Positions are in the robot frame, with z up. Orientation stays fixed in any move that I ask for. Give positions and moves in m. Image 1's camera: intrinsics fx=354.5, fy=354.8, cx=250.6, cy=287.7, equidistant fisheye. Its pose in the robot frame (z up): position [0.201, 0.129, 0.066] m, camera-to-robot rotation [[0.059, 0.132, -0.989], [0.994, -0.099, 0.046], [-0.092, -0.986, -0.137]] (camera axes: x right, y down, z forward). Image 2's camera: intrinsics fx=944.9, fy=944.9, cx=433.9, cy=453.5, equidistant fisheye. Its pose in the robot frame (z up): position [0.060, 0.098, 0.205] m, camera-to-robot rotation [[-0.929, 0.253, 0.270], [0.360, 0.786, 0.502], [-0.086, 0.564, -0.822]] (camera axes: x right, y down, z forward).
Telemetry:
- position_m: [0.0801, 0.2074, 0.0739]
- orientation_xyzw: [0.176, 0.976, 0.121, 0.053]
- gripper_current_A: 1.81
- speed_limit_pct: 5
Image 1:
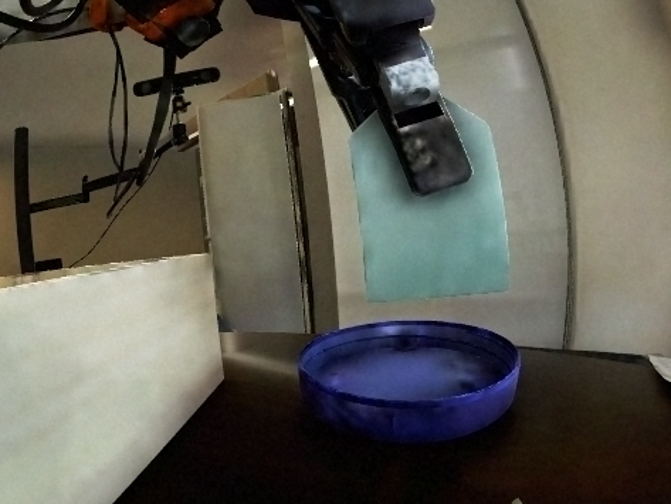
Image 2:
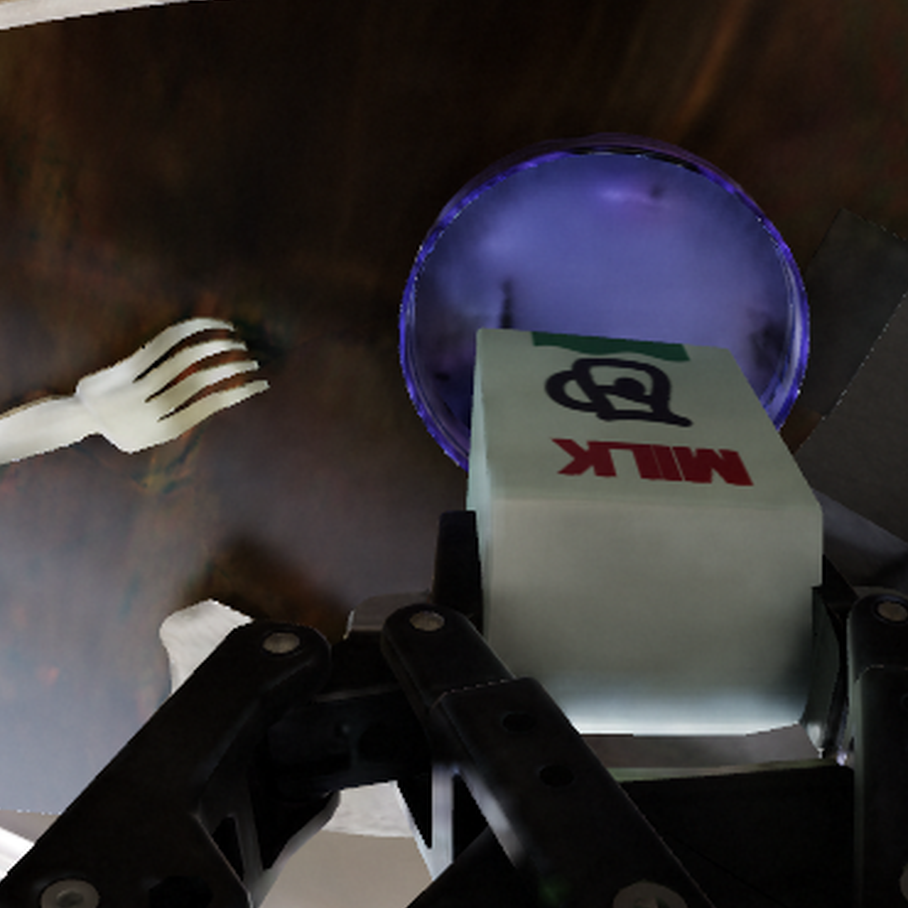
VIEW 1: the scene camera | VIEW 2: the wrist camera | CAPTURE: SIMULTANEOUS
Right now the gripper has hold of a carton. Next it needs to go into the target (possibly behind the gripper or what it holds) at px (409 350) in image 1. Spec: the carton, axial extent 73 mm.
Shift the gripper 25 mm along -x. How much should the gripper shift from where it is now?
[-0.0250, 0.0000, 0.0000]
